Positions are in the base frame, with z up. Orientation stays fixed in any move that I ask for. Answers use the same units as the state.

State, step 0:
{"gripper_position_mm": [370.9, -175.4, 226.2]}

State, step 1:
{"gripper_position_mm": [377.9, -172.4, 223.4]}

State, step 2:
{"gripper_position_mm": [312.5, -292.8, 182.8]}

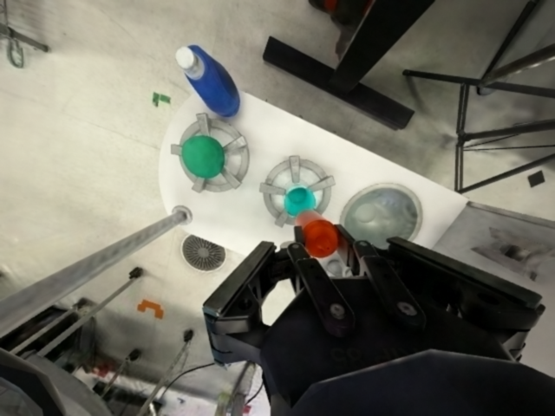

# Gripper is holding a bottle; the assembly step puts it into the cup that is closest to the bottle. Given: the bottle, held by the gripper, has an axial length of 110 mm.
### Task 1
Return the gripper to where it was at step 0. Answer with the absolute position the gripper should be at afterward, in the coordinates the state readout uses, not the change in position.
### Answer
[370.9, -175.4, 226.2]
